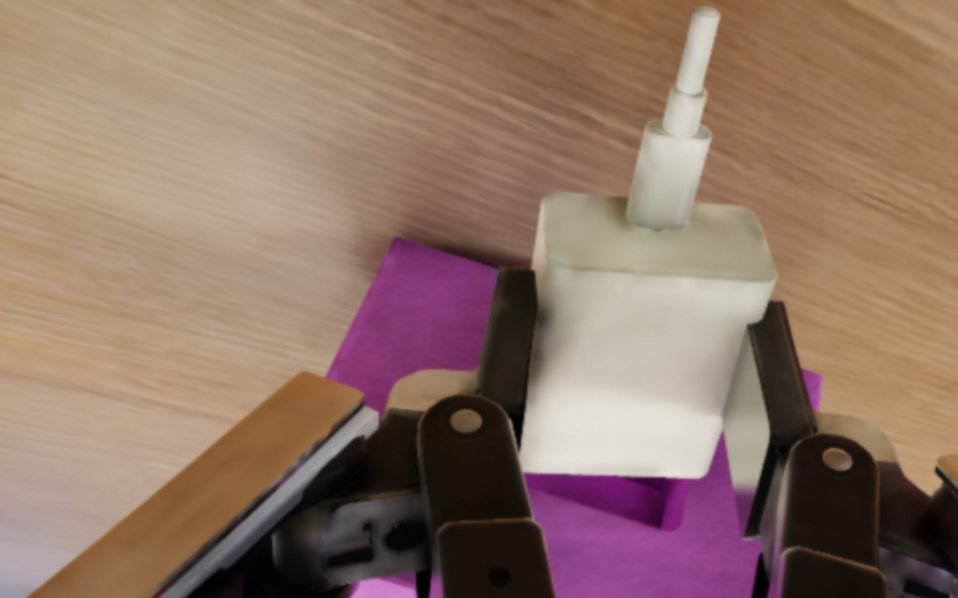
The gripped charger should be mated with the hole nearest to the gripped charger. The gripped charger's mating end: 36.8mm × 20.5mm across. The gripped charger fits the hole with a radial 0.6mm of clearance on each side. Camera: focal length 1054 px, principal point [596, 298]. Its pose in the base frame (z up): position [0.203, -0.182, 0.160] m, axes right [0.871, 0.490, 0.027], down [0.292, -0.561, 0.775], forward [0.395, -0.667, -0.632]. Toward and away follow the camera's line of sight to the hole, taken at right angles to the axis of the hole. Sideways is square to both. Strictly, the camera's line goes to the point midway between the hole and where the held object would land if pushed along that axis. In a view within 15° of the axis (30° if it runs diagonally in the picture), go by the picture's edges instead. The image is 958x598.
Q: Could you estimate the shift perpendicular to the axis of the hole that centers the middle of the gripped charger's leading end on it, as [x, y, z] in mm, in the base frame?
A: [0.6, 0.2, -3.6]
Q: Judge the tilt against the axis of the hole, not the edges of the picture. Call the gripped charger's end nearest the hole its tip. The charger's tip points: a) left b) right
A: b
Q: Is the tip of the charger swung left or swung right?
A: It's swung right.
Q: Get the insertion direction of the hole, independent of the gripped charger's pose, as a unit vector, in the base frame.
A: [0.28, -0.96, 0.00]
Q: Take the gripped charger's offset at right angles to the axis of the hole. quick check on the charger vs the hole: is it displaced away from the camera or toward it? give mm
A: toward the camera, 3.5 mm
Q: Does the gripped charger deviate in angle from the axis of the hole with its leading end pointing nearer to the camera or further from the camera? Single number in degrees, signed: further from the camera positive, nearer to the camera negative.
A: -8
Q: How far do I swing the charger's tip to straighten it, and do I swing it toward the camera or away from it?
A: 8°, away from the camera
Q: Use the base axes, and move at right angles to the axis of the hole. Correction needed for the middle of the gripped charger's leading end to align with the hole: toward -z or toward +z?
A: -z
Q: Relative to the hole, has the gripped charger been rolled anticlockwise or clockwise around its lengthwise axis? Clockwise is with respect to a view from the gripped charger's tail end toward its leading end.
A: Anticlockwise
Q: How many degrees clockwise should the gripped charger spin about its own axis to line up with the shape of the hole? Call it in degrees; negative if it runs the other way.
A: 16
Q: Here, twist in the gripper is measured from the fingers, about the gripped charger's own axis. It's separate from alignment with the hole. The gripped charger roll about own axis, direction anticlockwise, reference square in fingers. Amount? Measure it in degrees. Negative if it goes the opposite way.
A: 7
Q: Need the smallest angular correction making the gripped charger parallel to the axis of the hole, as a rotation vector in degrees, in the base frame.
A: [10, 3, -3]
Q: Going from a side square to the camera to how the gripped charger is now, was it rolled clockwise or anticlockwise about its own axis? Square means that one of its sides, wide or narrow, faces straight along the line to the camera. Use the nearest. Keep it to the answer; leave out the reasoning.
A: Anticlockwise
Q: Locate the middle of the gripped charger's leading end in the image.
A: [599, 466]
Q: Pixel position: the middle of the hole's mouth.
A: [597, 459]
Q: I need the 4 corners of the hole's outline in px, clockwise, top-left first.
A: [520, 387], [696, 444], [679, 535], [491, 475]
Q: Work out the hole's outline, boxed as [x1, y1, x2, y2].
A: [491, 387, 696, 535]
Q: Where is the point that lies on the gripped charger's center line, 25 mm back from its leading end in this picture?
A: [622, 374]
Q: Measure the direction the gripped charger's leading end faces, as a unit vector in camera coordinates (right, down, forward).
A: [-0.16, 0.76, 0.63]
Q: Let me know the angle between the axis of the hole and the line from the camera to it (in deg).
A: 33 degrees
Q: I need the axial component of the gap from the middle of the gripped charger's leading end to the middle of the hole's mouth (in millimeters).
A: 3.4 mm
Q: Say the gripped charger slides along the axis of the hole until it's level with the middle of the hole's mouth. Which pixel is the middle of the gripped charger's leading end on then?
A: [595, 475]
